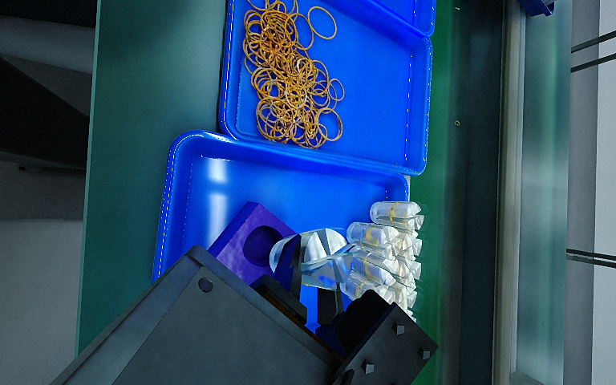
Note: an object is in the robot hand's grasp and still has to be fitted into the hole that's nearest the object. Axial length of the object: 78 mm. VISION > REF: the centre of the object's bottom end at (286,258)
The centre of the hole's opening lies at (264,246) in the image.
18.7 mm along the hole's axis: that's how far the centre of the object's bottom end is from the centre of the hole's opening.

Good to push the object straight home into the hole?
Not yet. Tilt the object's tail end 6 degrees left and 15 degrees toward the bottom of the picture, pivoting on its leading end. Shift the object 16.3 mm left and 9.3 mm toward the top of the picture. Then guide it straight in.
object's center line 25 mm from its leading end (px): (299,258)
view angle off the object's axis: 27 degrees
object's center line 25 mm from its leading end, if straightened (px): (297,266)
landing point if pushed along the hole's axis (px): (279,253)
